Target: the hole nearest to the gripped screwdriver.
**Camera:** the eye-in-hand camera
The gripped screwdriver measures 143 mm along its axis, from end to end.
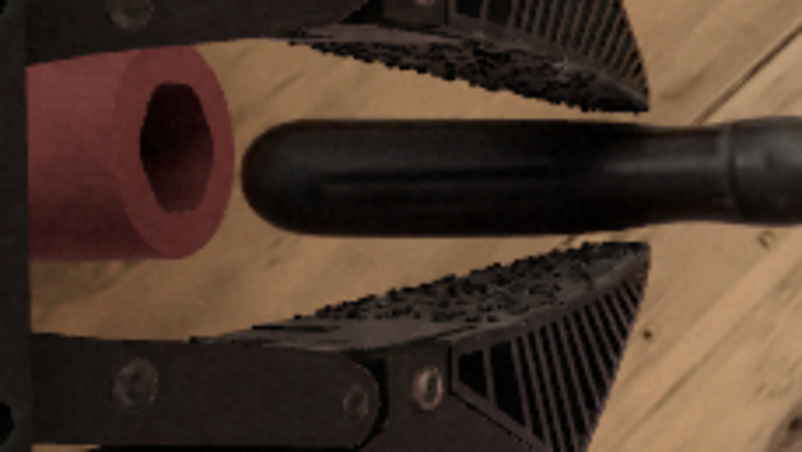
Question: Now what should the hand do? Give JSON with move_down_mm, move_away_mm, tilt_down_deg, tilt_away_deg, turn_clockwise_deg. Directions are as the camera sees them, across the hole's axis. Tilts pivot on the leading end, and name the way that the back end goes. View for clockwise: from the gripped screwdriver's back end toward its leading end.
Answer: {"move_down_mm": -4.7, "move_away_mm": 8.4, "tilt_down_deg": -1, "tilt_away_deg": -1, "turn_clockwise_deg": 0}
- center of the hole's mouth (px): (178, 148)

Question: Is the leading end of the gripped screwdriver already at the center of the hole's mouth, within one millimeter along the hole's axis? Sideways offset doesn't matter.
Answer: no
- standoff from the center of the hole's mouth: 13.5 mm
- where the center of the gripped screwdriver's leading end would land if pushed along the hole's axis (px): (149, 178)
